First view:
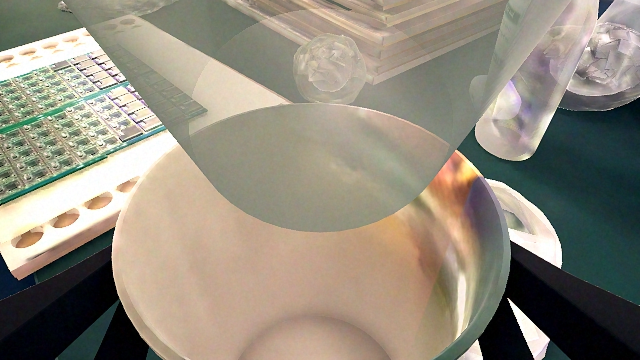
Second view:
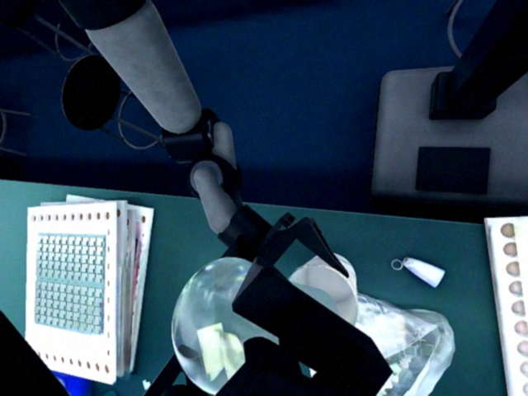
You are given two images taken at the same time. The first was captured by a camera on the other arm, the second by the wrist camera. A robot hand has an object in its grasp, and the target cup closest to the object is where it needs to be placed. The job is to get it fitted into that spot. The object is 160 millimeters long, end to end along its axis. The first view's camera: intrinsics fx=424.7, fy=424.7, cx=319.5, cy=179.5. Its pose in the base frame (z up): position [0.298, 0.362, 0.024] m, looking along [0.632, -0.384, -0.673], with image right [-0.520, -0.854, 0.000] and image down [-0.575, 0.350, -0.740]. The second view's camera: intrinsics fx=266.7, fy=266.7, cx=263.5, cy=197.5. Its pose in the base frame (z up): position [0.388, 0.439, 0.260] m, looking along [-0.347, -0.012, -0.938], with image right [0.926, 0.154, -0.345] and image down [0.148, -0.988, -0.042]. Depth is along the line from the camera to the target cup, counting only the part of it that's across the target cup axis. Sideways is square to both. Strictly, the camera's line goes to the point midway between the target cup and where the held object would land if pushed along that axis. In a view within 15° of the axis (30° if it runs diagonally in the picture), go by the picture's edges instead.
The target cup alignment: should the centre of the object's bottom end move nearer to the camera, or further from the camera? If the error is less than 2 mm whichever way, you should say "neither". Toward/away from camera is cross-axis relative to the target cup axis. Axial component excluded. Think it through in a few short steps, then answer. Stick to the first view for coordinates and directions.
The first view: leading end at [320, 106], target cup at [312, 204]
The second view: leading end at [314, 314], target cup at [317, 303]
Let g be the gap along the axis, d the offset away from the first view's camera, and s the offset to the right in the first view
s ≈ 1.8 mm
In the first view it looks 19.5 mm out along the axis: 0.7 g + 0.72 d - 0.01 s = 19.5
In the second view it looks 2.6 mm across the axis (right is positive): 0.97 d - 0.26 s = 2.6
Solving: g = 24.6 mm, d = 3.2 mm
Final answer: nearer
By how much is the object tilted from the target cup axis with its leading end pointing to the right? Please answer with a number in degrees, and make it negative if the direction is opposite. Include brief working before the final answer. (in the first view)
Leading end at [320, 106]
10 mm back along its center line: [320, 73]
If it were straight, that would be at [320, 59]
The difference has a component of 0.7 px to the left
At about 5.57 px/mm, that's 0.7 / 5.57 = 0.1 mm
Its back end leans asin(0.1 / 10) = 1° that way, so its leading end points to the right
Final answer: +1
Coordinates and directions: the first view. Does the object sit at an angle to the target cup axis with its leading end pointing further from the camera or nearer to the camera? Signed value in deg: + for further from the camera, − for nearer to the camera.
+23
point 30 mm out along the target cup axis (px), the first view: [310, 90]
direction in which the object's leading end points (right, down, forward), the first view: [0.01, 0.41, 0.91]
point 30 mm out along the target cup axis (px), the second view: [312, 312]
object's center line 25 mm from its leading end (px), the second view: [303, 315]
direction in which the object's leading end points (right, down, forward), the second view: [0.59, 0.30, 0.75]
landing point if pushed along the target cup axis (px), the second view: [318, 306]
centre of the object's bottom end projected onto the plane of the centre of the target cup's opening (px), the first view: [320, 195]
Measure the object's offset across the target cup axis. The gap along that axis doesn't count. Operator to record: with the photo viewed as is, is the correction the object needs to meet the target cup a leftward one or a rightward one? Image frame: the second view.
Leftward
